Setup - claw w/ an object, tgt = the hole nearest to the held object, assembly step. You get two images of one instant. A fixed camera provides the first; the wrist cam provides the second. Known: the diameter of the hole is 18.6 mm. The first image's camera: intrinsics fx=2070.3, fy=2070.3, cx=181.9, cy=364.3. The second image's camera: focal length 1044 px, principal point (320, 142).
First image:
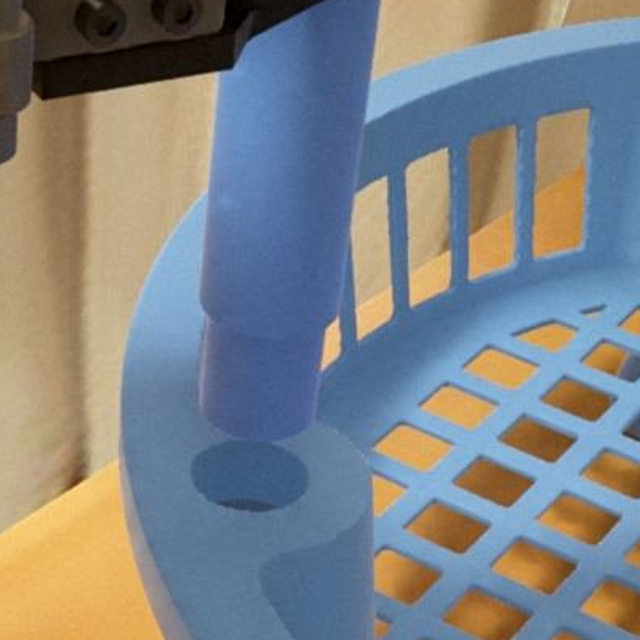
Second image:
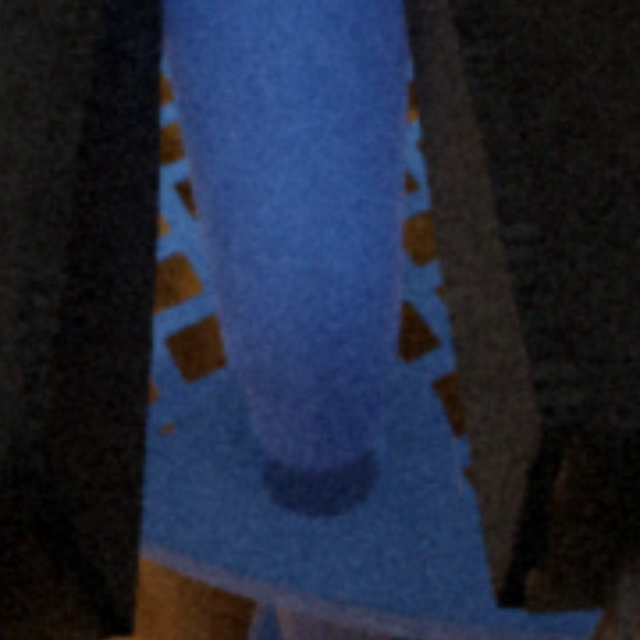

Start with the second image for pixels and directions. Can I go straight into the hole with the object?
Yes. It's lined up and straight, so slide it straight in.

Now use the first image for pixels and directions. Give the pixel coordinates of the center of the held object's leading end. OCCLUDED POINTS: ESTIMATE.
(256, 412)

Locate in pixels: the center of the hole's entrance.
(249, 474)

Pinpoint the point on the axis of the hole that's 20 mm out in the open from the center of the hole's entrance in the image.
(258, 369)

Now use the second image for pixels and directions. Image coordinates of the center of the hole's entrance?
(319, 452)

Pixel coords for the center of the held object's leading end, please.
(317, 412)

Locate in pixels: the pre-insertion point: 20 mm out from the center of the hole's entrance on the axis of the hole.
(312, 385)

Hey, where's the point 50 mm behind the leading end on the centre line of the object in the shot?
(297, 170)

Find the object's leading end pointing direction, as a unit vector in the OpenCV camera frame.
[0.04, 0.67, 0.74]

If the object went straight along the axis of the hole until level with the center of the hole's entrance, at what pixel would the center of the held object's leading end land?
(321, 450)

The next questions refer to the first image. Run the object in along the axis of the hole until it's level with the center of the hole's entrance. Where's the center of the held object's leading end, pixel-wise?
(251, 475)
